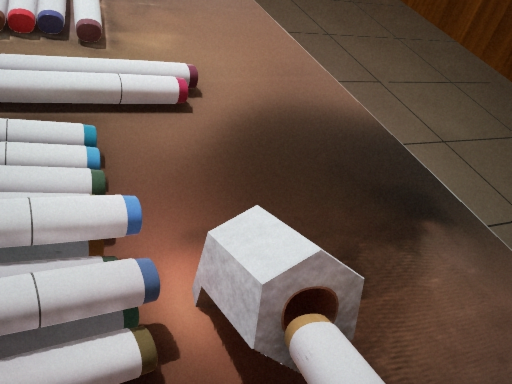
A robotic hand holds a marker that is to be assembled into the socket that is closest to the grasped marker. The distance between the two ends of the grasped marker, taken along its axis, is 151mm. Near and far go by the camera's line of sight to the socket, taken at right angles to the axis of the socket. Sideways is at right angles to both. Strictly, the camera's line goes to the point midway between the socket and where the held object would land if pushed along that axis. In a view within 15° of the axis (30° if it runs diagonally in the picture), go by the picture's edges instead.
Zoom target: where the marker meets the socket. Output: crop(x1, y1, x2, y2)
crop(250, 254, 380, 384)
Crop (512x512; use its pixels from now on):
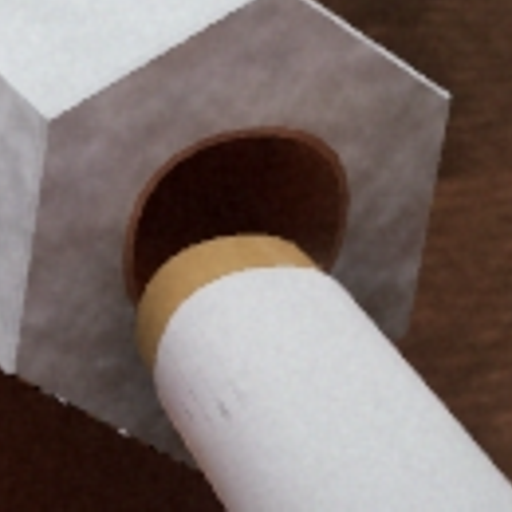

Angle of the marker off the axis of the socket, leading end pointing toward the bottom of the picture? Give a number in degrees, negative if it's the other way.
-7

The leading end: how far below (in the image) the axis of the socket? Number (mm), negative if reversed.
5

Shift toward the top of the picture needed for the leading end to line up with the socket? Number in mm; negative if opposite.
5

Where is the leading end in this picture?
(221,303)

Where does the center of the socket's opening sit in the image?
(238,232)

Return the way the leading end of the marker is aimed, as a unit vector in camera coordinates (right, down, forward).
[-0.33, -0.35, 0.88]

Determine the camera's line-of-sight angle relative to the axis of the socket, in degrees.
40

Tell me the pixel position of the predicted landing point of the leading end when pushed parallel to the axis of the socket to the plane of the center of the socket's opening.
(209,291)

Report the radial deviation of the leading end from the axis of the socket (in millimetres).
5
